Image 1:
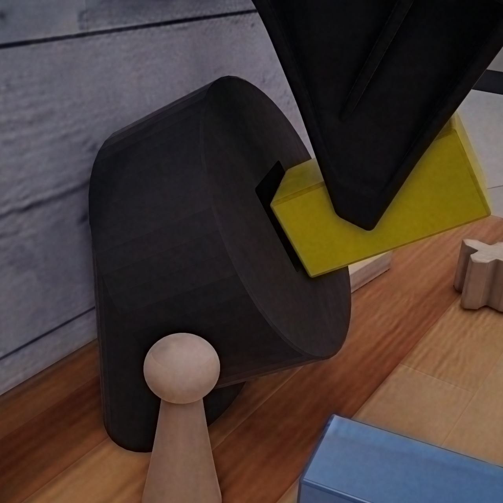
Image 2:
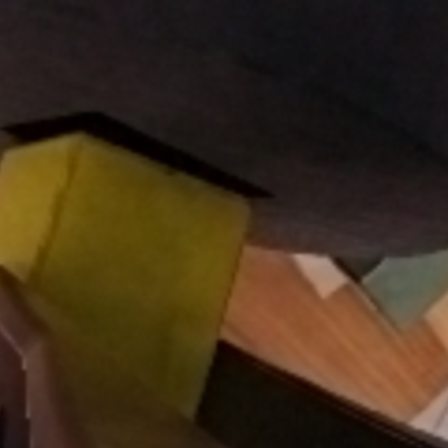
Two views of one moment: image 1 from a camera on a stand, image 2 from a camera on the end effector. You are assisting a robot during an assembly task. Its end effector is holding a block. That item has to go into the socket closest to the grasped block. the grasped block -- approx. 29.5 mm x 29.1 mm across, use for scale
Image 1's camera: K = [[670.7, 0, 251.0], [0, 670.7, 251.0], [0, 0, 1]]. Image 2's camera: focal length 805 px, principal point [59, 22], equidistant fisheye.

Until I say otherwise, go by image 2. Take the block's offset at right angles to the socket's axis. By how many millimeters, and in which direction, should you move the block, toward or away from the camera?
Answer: 5.2 mm toward the camera
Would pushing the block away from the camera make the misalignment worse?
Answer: Yes
